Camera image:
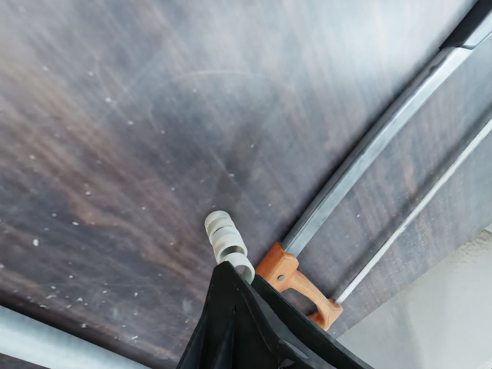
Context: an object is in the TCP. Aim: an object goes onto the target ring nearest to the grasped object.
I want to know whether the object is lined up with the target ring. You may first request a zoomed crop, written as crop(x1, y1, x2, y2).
crop(190, 240, 290, 340)
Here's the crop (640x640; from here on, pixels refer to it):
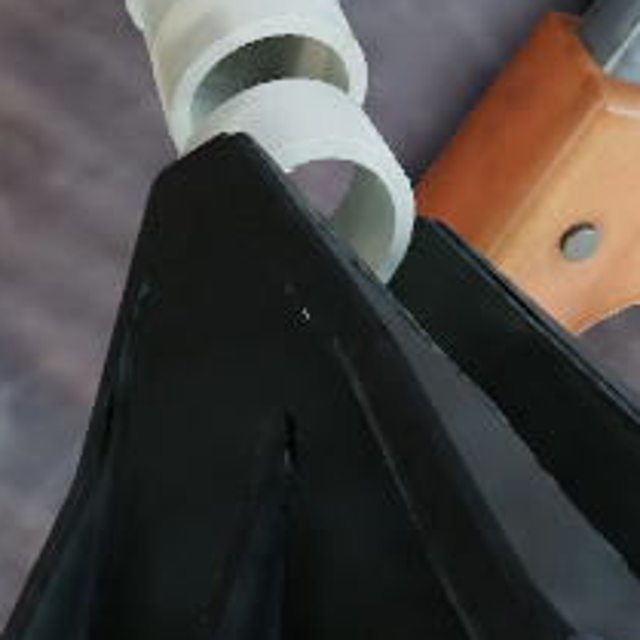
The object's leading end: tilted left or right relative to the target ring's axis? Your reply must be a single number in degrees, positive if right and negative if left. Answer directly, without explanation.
-6
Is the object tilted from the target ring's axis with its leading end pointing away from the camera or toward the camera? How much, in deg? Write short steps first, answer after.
If it were straight, the object would be seen about 47° from end-on
It's seen about 40° from end-on
Its back end leans 47 - 40 = 7° toward the camera, so its leading end points away from the camera
Final answer: 7° away
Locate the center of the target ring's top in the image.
(270, 102)
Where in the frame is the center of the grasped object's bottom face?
(273, 174)
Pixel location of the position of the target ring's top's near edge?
(244, 27)
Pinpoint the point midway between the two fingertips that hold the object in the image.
(353, 166)
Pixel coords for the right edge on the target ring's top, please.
(366, 63)
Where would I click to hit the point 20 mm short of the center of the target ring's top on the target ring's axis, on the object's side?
(325, 251)
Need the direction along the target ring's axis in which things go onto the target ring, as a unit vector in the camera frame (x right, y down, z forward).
[-0.30, -0.41, 0.86]
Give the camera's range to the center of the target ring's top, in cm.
16.0 cm
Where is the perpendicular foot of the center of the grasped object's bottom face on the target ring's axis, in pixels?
(294, 168)
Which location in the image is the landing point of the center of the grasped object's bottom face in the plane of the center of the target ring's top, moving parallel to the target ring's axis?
(250, 108)
